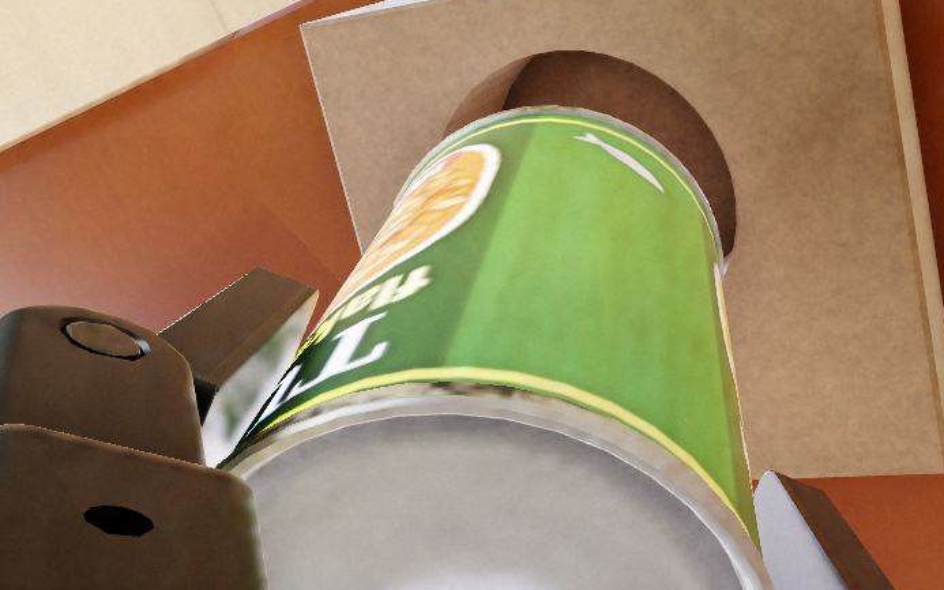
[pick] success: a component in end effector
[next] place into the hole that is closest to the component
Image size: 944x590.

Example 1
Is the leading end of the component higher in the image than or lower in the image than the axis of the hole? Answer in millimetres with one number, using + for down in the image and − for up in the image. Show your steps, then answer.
Leading end at [553, 268], hole at [579, 207]
Gap along the axis ≈ 16.8 mm
Pushed straight in, it lands at [586, 232]
Its miss has a component of 25.2 px down in the image
Scale that way ≈ 5.48 px/mm
Offset = 25.2 / 5.48 = 4.6 mm
=> 4.6

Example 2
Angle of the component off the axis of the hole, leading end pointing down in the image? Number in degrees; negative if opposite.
-1
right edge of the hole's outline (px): [736, 221]
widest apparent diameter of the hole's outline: 317 px
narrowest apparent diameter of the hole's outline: 285 px
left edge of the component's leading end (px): [385, 267]
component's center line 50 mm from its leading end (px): [515, 439]
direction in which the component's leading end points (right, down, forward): [0.02, -0.30, 0.95]
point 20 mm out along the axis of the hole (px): [539, 247]
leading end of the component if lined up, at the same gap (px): [546, 240]
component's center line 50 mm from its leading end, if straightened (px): [409, 425]
